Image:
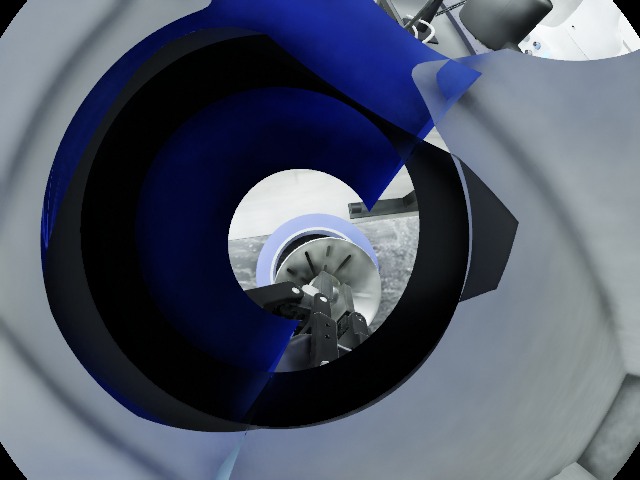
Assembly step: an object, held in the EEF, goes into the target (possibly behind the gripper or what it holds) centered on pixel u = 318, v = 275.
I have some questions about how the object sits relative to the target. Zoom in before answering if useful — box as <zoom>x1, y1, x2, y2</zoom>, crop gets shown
<zoom>240, 200, 440, 400</zoom>
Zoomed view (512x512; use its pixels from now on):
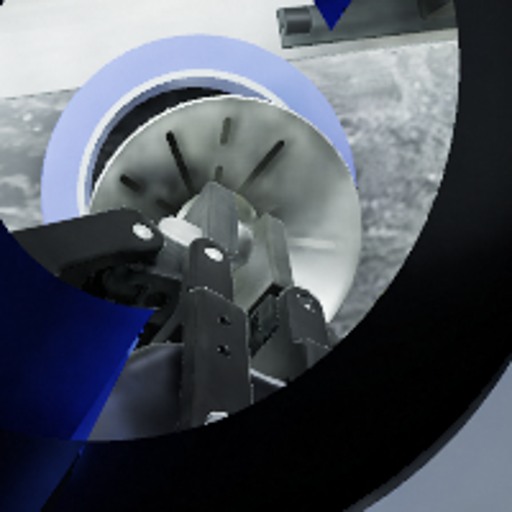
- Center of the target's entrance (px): (202, 192)
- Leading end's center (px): (216, 233)
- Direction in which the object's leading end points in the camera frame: [-0.24, 0.03, 0.97]
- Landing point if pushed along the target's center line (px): (213, 230)
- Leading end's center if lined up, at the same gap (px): (204, 193)
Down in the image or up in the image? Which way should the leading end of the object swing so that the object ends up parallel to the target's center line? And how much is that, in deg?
Hard to tell from this view: probably between 15° up and 25° down. A closer look or another angle would help.
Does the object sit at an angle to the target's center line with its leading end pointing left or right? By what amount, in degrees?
Hard to tell from this view: probably between 44° left and 4° left. A closer look or another angle would help.
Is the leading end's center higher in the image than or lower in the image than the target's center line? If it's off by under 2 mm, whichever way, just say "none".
Lower
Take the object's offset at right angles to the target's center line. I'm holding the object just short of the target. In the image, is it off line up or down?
down
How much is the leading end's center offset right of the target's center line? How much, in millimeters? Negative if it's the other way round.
4
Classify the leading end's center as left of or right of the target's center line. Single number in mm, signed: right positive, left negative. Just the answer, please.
4
